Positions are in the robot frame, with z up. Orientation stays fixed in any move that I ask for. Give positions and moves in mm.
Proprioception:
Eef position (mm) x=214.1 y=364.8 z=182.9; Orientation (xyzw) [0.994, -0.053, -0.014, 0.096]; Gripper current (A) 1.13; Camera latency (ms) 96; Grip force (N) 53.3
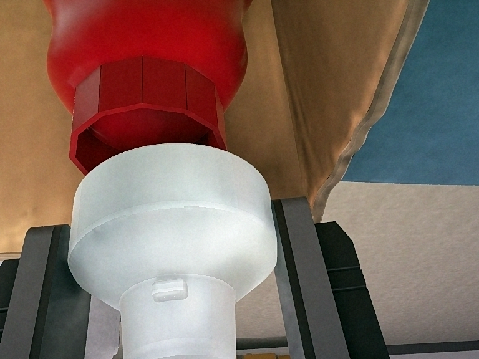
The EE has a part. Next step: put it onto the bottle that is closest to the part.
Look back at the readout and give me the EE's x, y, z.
x=214.1 y=364.8 z=182.9

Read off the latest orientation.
[0.994, -0.053, -0.014, 0.096]

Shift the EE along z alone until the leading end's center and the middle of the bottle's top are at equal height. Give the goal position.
x=214.1 y=364.8 z=168.9

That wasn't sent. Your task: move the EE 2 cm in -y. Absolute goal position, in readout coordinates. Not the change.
x=214.1 y=344.8 z=182.9
